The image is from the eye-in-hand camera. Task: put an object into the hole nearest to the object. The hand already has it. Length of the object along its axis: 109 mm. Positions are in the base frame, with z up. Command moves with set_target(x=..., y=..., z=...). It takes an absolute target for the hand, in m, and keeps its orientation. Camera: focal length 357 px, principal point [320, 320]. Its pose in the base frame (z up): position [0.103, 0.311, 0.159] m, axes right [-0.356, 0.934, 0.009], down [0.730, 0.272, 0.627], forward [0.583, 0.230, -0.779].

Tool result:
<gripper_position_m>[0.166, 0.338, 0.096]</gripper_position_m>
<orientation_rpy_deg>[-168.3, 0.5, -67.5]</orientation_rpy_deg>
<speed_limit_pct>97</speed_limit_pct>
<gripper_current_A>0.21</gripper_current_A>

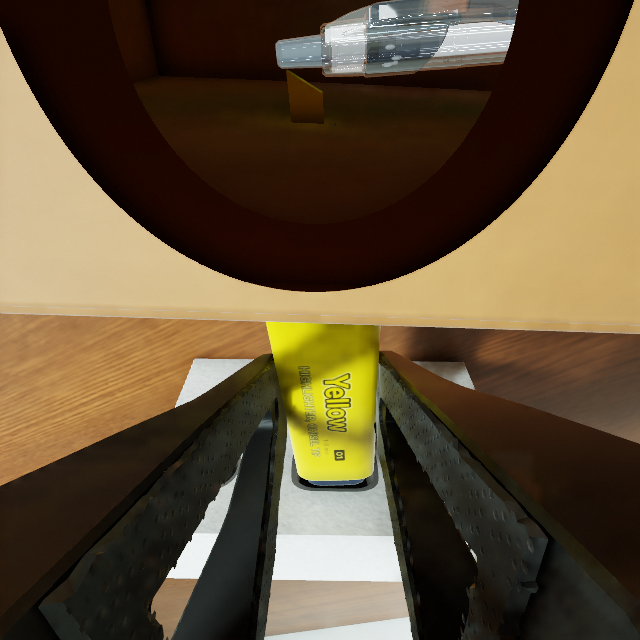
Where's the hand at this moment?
[0.166, 0.338, 0.096]
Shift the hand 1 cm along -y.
set_target(x=0.166, y=0.328, z=0.096)
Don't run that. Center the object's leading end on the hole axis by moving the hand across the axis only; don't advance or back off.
set_target(x=0.166, y=0.338, z=0.093)
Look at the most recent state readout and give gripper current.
0.21 A
